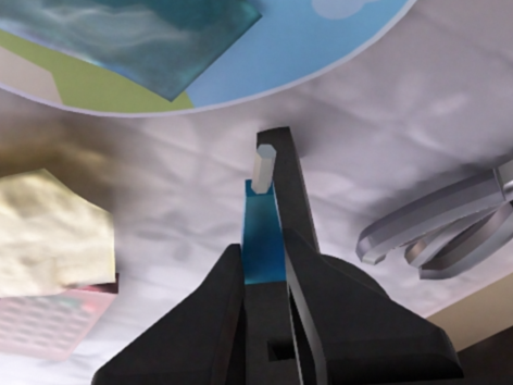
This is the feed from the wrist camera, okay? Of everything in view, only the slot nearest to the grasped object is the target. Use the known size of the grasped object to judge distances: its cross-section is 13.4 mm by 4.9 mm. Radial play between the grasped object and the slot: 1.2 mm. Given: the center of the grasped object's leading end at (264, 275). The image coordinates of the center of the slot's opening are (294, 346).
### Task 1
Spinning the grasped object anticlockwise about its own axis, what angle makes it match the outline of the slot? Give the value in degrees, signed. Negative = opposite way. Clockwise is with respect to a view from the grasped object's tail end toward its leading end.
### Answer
1
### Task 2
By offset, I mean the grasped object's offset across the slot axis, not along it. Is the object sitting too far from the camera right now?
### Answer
Yes
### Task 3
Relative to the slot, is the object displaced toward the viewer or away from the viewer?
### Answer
Away from the viewer
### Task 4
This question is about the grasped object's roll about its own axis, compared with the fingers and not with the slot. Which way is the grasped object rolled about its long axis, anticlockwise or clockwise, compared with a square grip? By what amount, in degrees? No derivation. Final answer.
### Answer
1° clockwise
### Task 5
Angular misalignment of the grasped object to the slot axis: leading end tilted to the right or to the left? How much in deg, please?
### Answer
11° left
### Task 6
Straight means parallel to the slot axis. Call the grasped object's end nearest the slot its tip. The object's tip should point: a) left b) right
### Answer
b
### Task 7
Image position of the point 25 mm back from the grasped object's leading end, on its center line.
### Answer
(262, 223)
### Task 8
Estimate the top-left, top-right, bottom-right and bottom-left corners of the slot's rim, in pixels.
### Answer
(266, 337), (320, 330), (323, 354), (268, 362)
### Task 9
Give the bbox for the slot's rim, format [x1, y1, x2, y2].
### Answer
[266, 330, 323, 362]
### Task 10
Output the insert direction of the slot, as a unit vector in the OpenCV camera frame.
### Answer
[0.28, 0.64, 0.72]
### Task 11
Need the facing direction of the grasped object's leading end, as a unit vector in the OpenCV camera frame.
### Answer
[0.08, 0.66, 0.74]
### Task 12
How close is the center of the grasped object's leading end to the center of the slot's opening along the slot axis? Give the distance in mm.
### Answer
27 mm
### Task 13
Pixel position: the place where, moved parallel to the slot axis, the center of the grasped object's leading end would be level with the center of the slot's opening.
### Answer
(284, 320)
